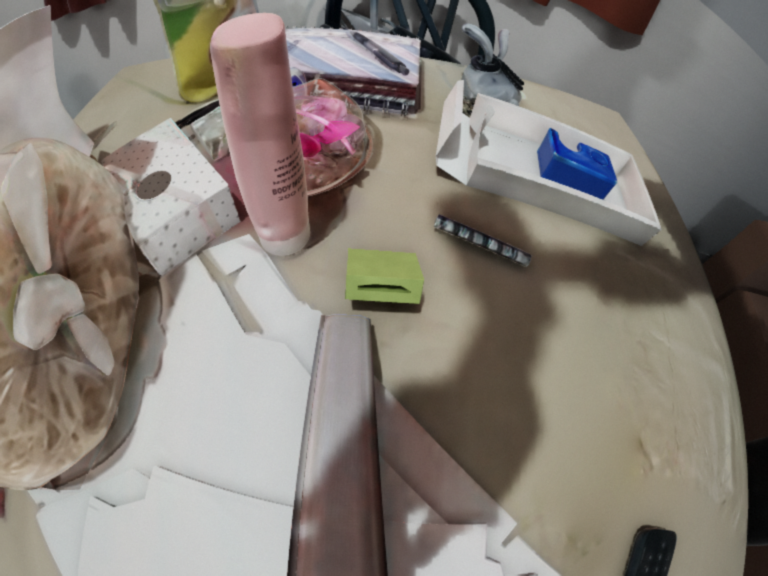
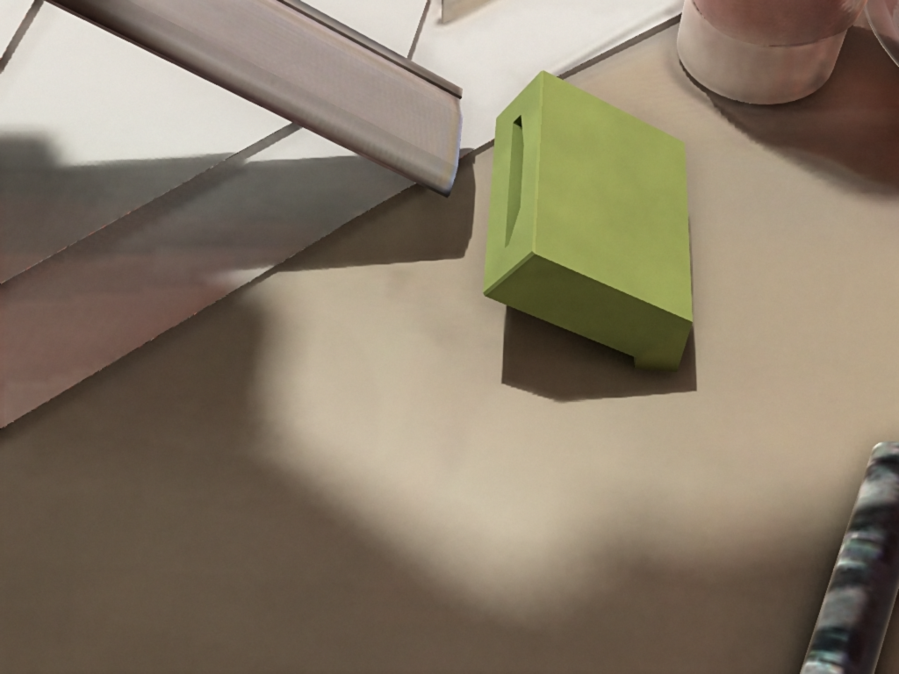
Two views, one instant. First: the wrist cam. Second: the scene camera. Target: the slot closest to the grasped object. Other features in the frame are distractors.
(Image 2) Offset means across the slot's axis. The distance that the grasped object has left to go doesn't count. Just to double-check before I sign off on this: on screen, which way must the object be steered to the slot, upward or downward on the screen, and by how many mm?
Downward, 1.7 mm

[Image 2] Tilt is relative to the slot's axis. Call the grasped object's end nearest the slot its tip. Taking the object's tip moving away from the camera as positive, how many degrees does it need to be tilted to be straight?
-2°

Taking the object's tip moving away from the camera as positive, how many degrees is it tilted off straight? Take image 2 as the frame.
2°

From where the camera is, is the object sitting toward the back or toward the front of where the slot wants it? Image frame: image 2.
back

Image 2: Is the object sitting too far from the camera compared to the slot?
Yes

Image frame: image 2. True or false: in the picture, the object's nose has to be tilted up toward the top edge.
True

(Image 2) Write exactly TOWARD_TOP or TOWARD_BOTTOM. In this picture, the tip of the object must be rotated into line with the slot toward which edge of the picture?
TOWARD_TOP
